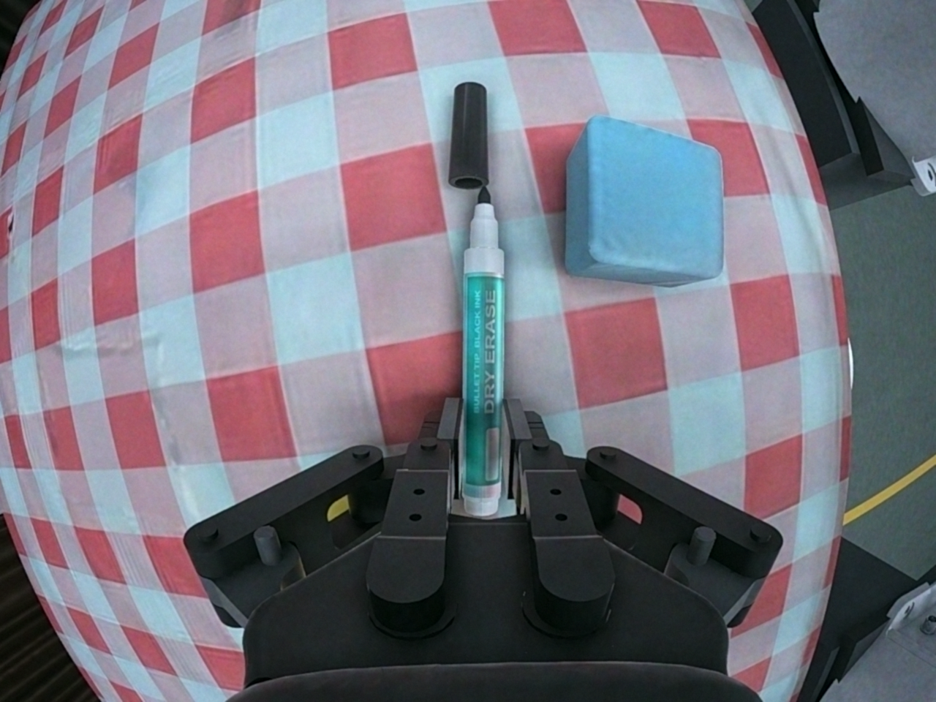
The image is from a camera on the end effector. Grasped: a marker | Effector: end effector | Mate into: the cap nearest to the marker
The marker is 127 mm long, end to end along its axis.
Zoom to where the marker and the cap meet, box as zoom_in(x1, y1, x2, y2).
zoom_in(420, 150, 530, 260)
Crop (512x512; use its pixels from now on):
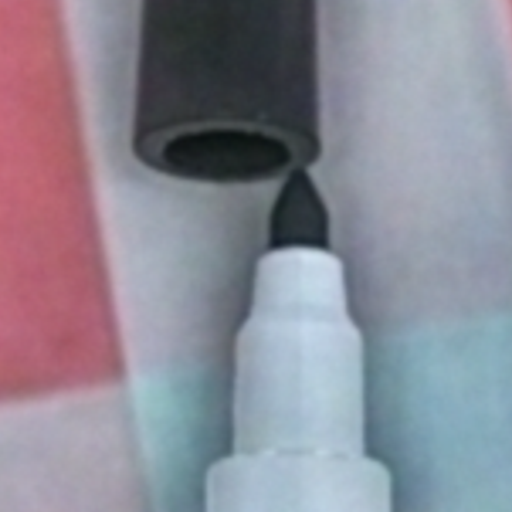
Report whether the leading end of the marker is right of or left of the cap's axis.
right
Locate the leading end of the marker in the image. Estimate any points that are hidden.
(299, 169)
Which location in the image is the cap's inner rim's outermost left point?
(161, 152)
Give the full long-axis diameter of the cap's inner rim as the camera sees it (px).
129 px
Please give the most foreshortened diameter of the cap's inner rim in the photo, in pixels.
44 px
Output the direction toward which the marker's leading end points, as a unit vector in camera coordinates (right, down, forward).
[0.01, -1.00, -0.03]
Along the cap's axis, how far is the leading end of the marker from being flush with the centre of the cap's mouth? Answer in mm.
1 mm
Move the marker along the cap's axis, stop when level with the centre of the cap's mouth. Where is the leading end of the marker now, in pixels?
(299, 154)
